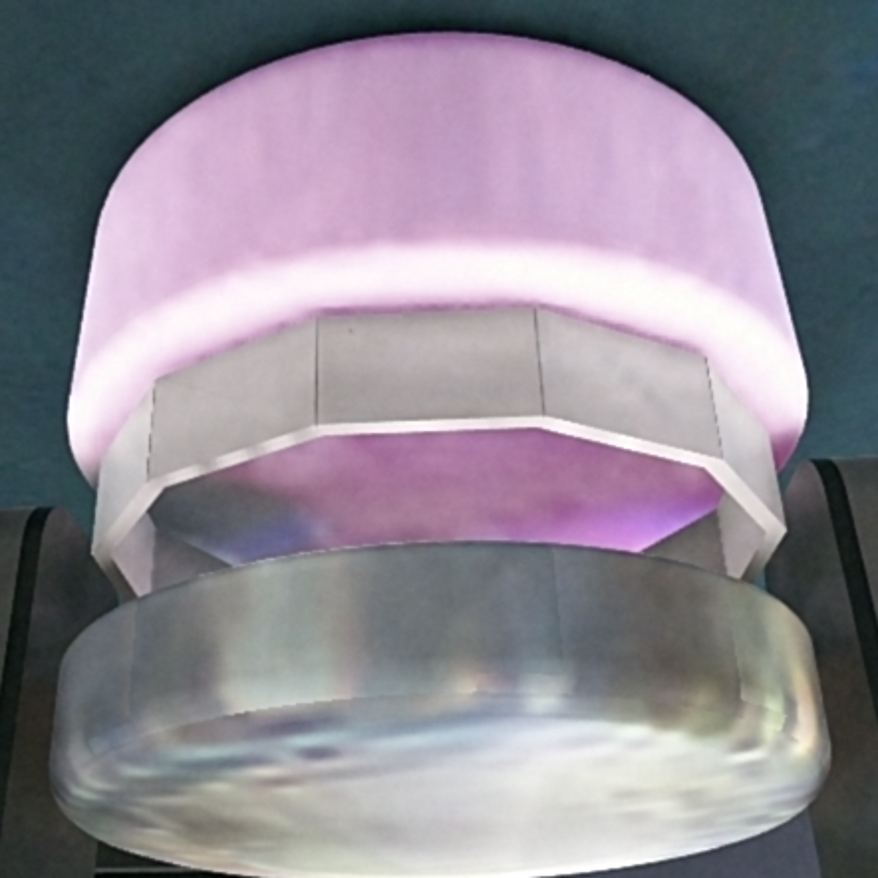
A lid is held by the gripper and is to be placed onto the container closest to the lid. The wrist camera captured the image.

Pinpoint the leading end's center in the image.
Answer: (433, 687)
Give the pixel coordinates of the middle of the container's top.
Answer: (435, 576)
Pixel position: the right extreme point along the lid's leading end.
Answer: (805, 673)
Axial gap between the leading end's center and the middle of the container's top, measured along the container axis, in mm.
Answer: 7 mm
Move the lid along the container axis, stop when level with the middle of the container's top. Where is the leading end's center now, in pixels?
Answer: (430, 602)
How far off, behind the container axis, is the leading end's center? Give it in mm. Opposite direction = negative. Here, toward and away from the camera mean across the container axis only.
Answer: 6
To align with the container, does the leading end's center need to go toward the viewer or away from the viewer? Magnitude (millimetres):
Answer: Toward, 6 mm
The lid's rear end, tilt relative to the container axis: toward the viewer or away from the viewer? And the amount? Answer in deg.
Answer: Toward, 1°
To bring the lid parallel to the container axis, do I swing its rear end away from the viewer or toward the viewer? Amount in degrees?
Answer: Away, 1°
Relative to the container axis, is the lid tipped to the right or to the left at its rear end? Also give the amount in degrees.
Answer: Right, 1°
